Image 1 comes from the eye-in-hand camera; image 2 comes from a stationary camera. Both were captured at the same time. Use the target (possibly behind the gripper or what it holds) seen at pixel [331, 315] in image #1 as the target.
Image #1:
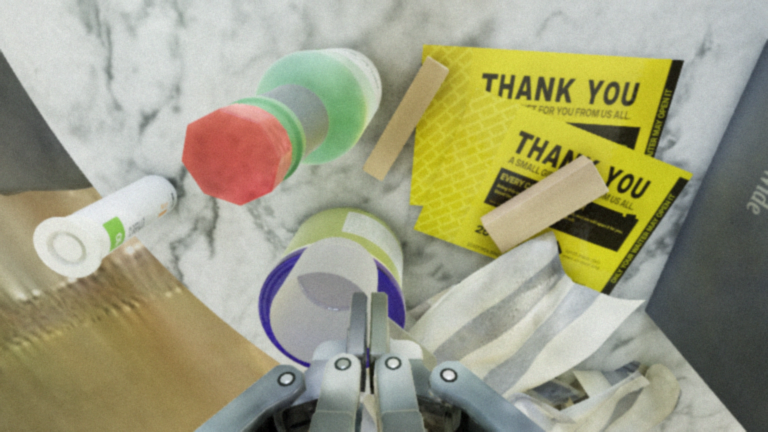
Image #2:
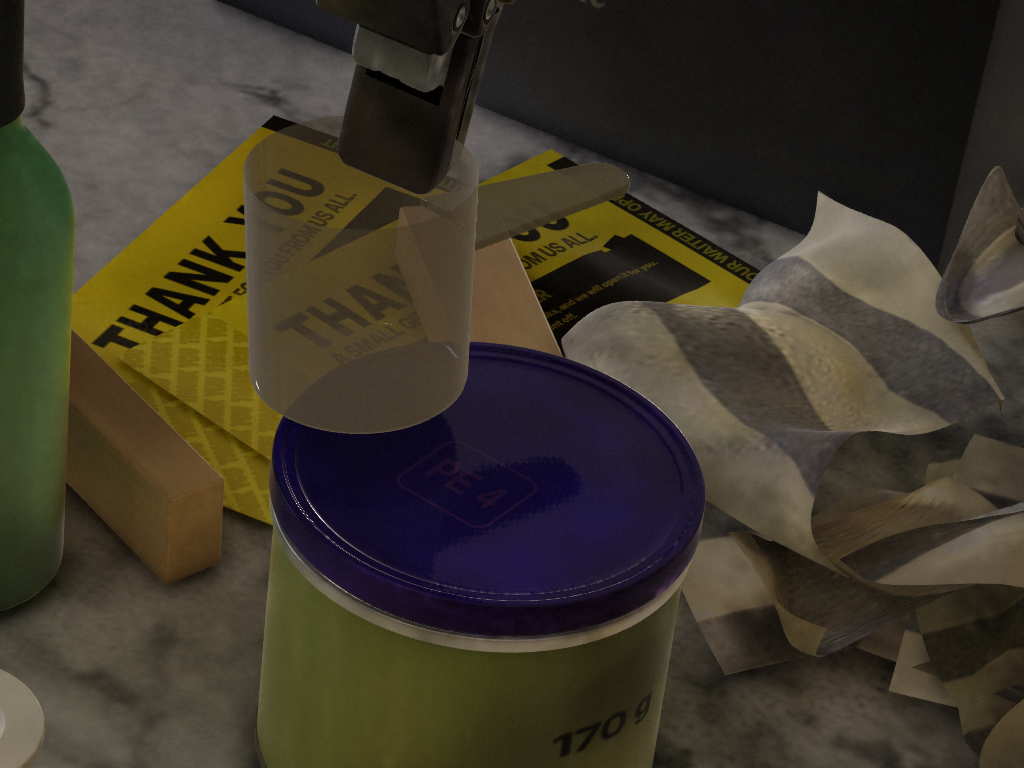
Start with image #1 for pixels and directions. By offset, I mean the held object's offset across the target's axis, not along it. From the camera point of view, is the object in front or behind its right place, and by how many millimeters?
In front, 32.2 mm
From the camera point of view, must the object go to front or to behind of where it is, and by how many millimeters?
To behind, 32.2 mm
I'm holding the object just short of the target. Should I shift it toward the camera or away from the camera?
I should shift it away from the camera.
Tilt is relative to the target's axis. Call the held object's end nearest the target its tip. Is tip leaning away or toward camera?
away
